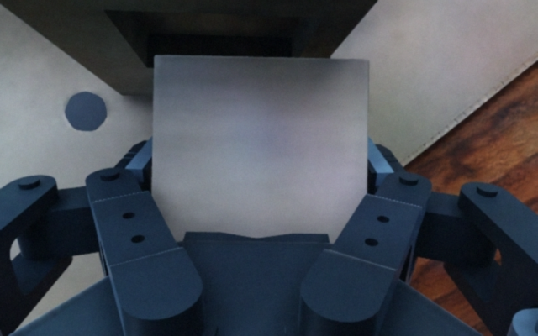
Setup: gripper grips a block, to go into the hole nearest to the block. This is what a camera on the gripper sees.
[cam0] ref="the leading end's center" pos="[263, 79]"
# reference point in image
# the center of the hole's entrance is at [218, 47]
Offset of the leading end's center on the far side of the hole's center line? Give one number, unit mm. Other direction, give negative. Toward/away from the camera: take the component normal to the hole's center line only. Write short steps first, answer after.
Leading end at [263, 79], hole at [218, 47]
Gap along the axis ≈ 11.1 mm
Pushed straight in, it lands at [263, 47]
Its miss has a component of 1.0 px toward the camera
Scale that way ≈ 0.87 px/mm
Offset = 1.0 / 0.87 = 1.1 mm
Answer: -1.1
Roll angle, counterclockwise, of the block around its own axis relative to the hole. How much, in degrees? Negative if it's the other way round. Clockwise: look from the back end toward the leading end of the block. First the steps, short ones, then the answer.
Across its leading end, its midline runs from [177, 78] to [348, 81]
Matched to the hole, that would run from [175, 76] to [347, 82]
So it's rolled about 5° counterclockwise
Answer: 5
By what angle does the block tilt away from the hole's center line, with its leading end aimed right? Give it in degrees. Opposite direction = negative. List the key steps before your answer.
Leading end at [263, 79]
50 mm back along its center line: [260, 225]
If it were straight, that would be at [262, 226]
The difference has a component of 2.4 px left
At about 2.93 px/mm, that's 2.4 / 2.93 = 0.8 mm
Its back end leans asin(0.8 / 50) = 1° that way, so its leading end points right
Answer: 1
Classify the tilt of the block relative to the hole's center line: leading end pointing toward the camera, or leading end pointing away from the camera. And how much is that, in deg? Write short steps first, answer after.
If it were straight, the block would be seen about 77° from end-on
It's seen about 78° from end-on
Its back end leans 78 - 77 = 1° away from the camera, so its leading end points toward the camera
Answer: toward, 1°
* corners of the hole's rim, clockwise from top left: [102, 9], [323, 17], [291, 71], [146, 67]
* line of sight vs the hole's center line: 73°
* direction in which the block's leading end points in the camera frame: [0.02, -1.00, 0.00]
